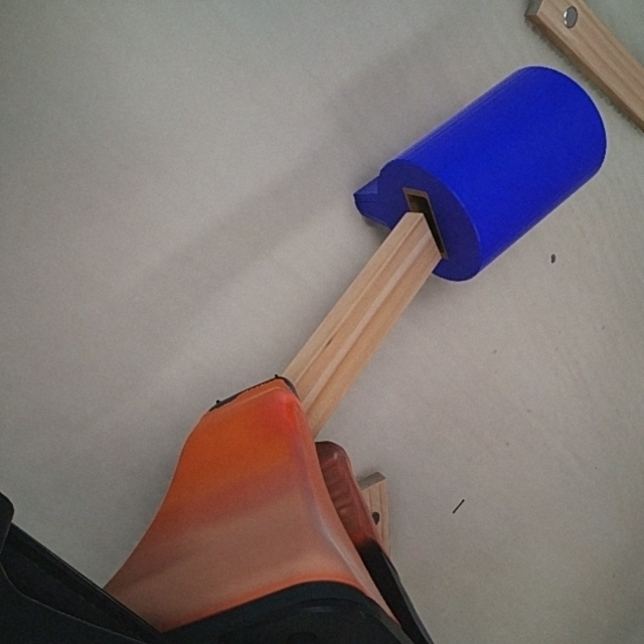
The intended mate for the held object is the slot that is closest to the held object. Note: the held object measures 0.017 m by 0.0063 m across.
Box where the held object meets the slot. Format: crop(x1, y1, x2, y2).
crop(230, 130, 520, 420)
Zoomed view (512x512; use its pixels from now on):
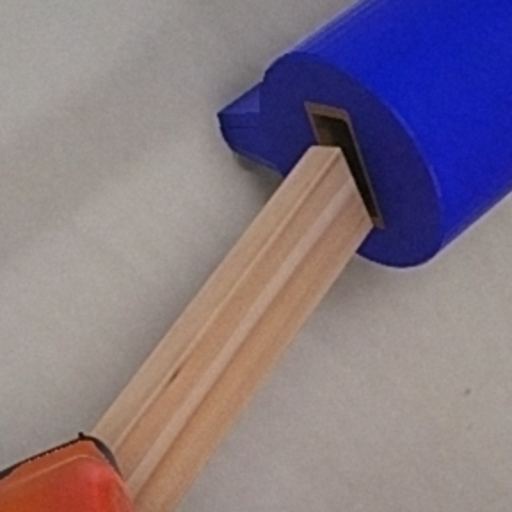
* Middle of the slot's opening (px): (345, 166)
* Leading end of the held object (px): (343, 185)
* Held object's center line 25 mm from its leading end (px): (265, 290)
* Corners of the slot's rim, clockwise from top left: (310, 112), (346, 120), (378, 218), (344, 208)
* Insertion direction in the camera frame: [0.75, -0.59, 0.31]
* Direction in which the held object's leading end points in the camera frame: [0.55, -0.72, 0.43]
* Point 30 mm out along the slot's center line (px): (214, 267)
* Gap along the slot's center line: 3.8 mm
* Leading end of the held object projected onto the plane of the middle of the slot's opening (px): (359, 173)
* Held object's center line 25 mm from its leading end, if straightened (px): (233, 271)
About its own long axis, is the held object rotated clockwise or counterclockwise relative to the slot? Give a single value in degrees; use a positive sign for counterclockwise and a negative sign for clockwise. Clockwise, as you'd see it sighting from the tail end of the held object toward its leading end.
-1
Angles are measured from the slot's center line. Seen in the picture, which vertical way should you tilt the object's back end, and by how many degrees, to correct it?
Up, 13°
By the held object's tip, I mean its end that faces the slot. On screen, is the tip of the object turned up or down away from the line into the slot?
up
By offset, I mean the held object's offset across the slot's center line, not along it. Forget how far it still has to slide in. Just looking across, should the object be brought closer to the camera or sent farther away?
farther away
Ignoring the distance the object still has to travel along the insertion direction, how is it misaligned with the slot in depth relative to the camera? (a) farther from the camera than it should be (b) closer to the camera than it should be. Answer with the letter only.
b
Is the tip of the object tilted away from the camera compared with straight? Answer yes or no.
yes
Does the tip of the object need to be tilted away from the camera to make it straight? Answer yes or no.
no
